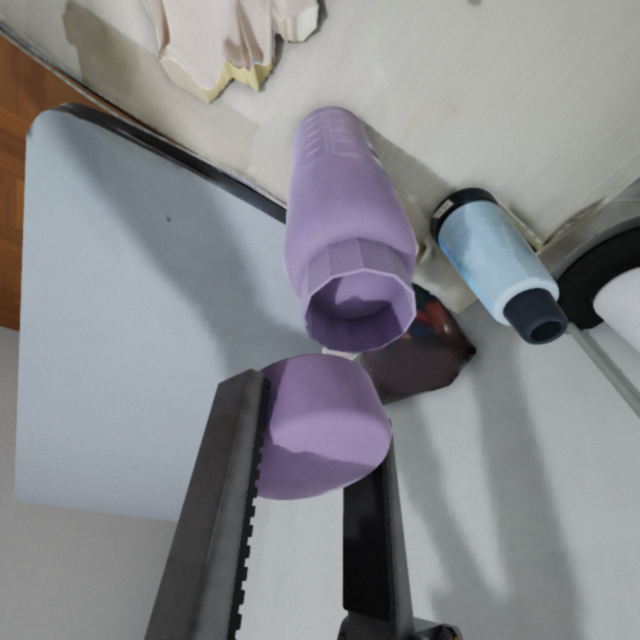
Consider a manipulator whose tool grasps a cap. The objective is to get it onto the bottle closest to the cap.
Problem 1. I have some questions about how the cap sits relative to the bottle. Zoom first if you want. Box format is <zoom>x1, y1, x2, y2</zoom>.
<zoom>80, 180, 450, 550</zoom>
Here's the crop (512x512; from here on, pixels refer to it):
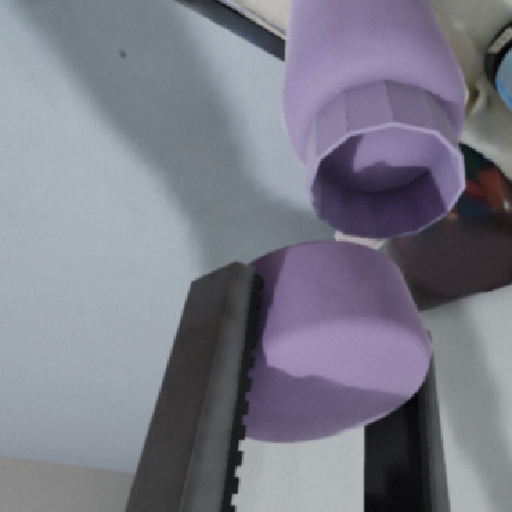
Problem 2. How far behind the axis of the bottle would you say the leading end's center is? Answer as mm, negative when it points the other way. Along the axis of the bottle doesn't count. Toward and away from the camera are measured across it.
+15.2
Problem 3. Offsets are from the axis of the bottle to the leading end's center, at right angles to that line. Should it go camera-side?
Yes.
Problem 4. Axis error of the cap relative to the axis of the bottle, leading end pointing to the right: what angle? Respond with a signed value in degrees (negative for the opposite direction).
-11
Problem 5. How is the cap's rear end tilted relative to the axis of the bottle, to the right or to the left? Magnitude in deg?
right, 11 degrees
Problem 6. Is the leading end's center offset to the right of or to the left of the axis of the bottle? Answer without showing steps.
left
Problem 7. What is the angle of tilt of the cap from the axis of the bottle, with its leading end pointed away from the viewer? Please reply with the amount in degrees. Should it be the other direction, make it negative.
+2
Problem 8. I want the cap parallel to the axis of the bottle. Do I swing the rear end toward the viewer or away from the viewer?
away
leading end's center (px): [309, 305]
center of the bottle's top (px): [386, 188]
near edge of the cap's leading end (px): [296, 241]
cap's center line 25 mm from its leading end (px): [328, 389]
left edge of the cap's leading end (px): [212, 328]
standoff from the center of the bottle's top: 30.6 mm
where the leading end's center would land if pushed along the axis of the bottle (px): [310, 226]
